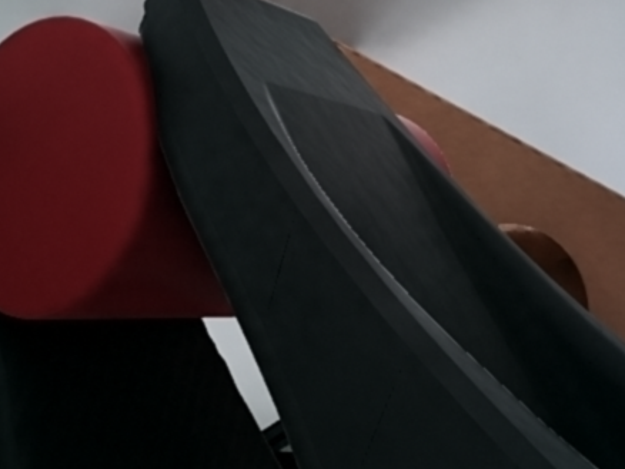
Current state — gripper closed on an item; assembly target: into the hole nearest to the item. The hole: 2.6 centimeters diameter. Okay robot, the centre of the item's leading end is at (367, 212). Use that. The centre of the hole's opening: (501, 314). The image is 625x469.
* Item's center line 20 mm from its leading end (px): (262, 196)
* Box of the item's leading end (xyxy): [285, 112, 458, 315]
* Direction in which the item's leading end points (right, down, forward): [0.55, 0.15, 0.82]
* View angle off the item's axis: 32°
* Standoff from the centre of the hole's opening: 34.1 mm
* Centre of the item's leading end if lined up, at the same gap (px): (364, 283)
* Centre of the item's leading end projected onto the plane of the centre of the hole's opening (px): (502, 255)
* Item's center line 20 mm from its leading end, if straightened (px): (256, 176)

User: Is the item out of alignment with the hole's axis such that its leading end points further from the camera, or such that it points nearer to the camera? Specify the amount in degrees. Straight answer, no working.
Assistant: 4° further

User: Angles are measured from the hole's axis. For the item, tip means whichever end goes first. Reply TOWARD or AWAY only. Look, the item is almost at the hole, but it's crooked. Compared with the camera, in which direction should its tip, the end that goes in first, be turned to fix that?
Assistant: TOWARD

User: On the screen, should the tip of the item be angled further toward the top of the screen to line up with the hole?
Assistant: No

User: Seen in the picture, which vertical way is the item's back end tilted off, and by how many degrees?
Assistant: Down, 5°

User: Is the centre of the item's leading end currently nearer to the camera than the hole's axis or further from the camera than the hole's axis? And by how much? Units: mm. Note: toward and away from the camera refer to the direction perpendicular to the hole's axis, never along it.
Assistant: 2.2 mm further

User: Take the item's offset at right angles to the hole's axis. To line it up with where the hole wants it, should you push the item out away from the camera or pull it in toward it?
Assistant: Pull in
